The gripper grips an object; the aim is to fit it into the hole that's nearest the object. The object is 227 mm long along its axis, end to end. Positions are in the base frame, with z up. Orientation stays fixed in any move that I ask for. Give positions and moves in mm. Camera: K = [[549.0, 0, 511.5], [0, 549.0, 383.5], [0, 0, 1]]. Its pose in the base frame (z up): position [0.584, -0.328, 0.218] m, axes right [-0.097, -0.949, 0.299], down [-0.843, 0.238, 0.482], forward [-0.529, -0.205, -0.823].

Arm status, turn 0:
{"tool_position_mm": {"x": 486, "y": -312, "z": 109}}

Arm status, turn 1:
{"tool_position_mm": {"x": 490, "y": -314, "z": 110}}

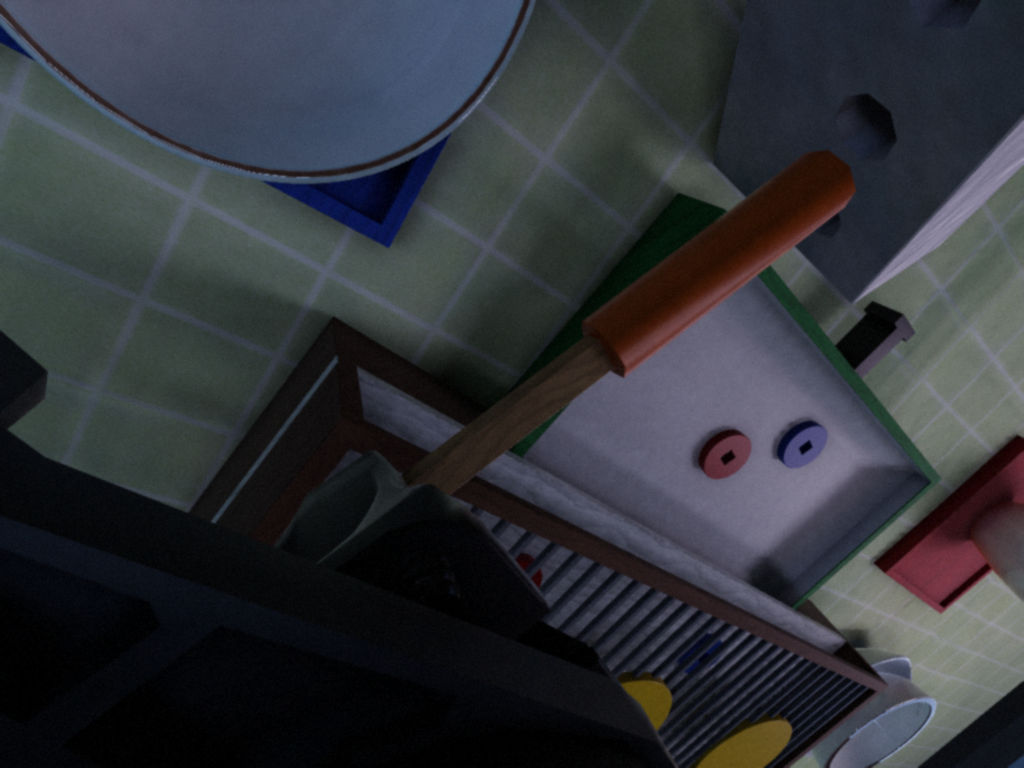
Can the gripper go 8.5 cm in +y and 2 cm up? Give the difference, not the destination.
{"x": 0, "y": 85, "z": 20}
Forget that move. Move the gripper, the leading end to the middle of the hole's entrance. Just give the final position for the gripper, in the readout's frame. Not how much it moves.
{"x": 499, "y": -333, "z": 101}
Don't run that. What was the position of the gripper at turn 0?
{"x": 486, "y": -312, "z": 109}
